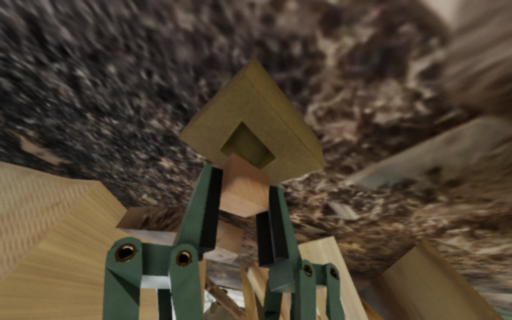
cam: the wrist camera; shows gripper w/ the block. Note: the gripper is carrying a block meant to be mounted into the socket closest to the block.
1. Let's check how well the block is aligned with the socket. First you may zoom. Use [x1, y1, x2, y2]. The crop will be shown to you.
[160, 90, 290, 220]
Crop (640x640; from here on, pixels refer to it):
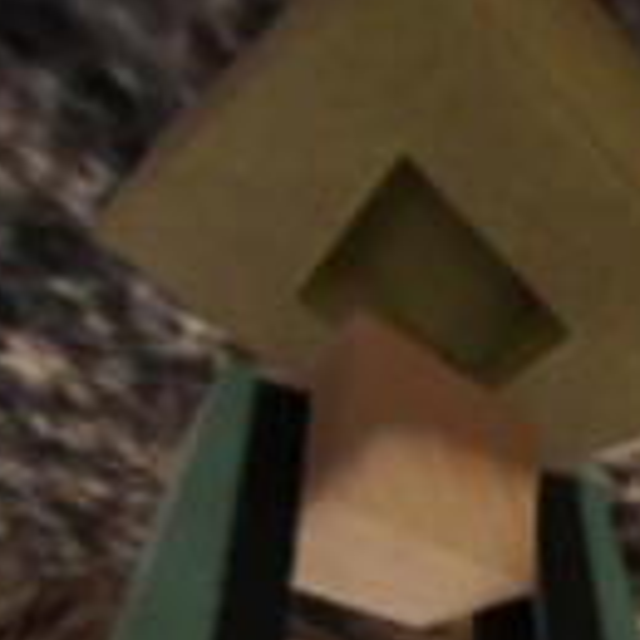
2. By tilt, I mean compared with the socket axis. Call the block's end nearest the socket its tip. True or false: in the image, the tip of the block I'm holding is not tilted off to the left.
False
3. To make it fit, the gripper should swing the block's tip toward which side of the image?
Right
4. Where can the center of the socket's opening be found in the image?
(432, 310)
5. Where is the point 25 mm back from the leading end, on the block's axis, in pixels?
(382, 569)
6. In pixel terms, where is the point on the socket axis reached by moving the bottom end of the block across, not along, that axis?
(411, 386)
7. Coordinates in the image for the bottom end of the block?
(405, 413)
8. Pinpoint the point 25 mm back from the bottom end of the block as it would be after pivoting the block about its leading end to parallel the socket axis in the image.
(364, 556)
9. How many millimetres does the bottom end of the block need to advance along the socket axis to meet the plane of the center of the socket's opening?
16.0 mm
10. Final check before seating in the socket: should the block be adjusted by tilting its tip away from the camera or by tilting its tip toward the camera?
It should be adjusted by tilting its tip 8° away from the camera.
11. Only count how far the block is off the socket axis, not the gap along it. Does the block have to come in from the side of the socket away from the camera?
Yes
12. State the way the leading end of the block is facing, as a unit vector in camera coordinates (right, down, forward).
[0.09, -0.84, 0.53]
